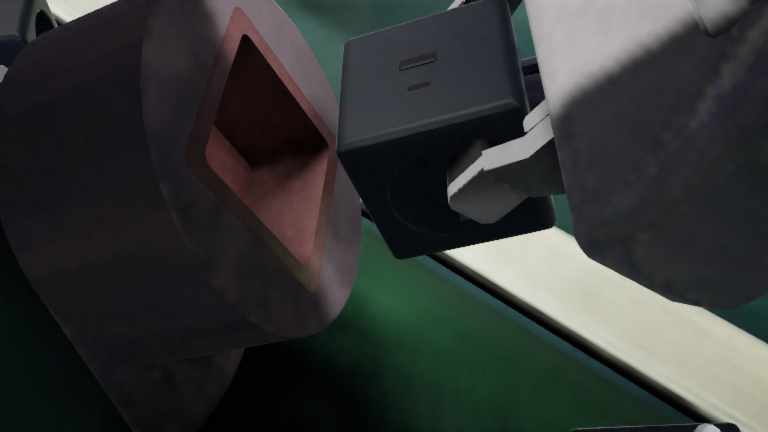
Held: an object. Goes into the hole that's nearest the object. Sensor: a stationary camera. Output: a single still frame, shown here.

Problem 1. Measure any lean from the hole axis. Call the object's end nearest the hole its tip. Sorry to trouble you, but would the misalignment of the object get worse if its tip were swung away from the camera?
No
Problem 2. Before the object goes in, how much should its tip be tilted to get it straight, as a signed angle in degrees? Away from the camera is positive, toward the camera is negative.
+7°
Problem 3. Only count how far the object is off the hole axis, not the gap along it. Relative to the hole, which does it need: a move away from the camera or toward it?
toward
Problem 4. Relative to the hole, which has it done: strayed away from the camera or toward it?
away
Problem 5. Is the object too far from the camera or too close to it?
Too far from the camera, by 22 mm.
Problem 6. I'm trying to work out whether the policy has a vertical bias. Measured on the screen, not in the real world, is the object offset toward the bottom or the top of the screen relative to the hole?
Bottom
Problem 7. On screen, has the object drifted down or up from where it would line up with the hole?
Down
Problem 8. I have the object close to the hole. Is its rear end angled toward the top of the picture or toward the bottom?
Bottom
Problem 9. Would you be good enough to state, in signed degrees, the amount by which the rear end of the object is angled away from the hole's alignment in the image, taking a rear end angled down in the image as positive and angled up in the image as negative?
+2°
